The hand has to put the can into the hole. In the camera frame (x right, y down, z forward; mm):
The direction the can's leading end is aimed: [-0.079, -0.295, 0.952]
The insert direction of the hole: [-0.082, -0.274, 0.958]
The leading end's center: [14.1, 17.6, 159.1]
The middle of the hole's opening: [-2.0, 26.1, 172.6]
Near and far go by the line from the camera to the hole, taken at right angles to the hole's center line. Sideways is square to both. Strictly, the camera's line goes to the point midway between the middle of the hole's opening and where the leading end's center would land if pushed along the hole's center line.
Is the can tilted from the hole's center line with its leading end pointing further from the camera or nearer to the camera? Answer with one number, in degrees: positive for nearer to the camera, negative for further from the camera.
1
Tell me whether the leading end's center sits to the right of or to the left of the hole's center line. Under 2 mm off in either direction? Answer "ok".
right
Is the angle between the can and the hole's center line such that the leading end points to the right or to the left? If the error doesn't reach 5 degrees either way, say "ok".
ok
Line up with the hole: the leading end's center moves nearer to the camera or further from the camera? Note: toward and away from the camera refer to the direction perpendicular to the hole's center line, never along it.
further
